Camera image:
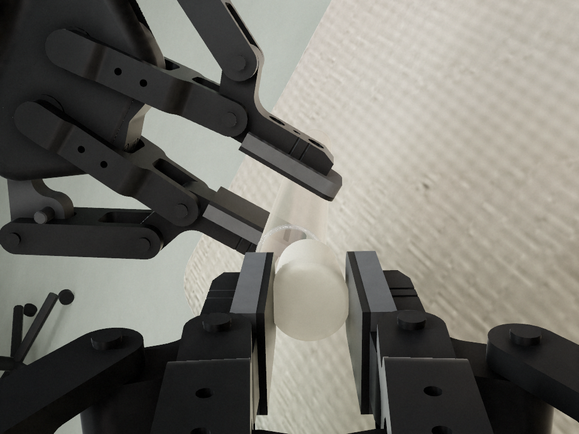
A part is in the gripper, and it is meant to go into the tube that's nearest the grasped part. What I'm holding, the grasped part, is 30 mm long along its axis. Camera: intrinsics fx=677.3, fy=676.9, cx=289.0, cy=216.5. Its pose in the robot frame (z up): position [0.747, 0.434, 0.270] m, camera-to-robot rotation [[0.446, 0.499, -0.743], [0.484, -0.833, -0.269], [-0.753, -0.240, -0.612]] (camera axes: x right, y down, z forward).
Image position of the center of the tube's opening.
(290,259)

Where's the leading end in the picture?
(307,266)

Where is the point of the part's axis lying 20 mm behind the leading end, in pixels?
(308,290)

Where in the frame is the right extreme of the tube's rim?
(320,264)

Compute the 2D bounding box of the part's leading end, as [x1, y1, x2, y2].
[278, 237, 337, 294]

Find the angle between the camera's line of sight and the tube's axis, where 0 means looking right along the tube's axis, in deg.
19.6

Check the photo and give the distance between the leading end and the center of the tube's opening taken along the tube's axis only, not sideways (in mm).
7.0

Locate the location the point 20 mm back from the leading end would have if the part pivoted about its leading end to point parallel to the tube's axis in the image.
(304,294)

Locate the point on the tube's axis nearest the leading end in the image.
(288,267)

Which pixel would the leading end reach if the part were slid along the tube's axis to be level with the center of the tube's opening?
(309,258)

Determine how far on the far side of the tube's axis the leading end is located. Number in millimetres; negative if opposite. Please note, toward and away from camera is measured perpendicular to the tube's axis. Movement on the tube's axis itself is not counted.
-1.2

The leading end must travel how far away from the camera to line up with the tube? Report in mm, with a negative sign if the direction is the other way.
1.2

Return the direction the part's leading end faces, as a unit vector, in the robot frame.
[-0.83, -0.07, -0.56]

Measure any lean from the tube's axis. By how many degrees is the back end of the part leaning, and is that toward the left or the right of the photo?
2.8°, toward the right.

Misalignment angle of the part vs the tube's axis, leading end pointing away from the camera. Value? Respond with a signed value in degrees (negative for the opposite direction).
3.4

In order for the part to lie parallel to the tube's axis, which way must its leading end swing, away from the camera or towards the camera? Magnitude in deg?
3.4 degrees towards

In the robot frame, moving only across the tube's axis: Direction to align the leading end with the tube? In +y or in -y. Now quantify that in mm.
2.9 mm -y

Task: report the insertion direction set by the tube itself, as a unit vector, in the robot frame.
[-0.82, 0.00, -0.58]

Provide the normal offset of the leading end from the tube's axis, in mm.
5.3
